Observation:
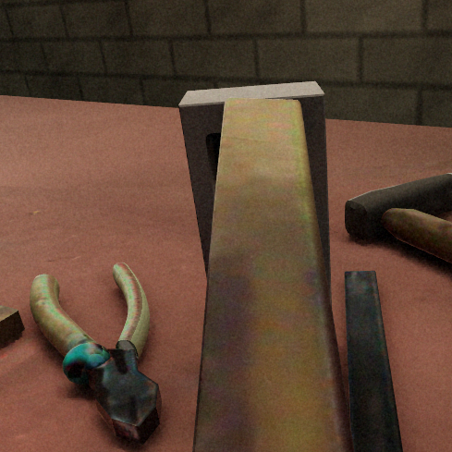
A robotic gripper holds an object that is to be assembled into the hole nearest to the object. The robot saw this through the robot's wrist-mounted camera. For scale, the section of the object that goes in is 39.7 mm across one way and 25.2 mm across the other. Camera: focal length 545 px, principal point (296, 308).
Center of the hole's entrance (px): (246, 184)
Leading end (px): (262, 153)
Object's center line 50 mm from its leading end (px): (264, 237)
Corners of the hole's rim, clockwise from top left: (204, 133), (276, 128), (284, 231), (219, 236)
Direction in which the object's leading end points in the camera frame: [-0.06, -0.68, 0.73]
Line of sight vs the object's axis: 27 degrees
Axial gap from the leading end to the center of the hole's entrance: 19.4 mm
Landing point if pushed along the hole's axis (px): (261, 140)

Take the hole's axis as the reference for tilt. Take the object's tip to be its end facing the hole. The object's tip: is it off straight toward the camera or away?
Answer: Toward, by 13°.

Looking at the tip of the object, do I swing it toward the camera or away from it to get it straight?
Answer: Away

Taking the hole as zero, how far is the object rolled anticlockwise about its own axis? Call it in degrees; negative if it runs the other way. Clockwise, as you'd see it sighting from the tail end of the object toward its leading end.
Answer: -6

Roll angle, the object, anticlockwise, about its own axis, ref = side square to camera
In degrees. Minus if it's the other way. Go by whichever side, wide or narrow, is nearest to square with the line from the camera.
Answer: -2

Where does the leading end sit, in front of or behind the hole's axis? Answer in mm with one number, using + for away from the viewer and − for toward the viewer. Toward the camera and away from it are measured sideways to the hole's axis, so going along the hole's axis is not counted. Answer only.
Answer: -17.3

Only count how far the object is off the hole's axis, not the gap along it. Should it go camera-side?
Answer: No.

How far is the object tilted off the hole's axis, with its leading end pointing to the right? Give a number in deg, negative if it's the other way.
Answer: 1

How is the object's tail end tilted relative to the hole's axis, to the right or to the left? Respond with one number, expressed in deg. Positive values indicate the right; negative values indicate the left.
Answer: -1
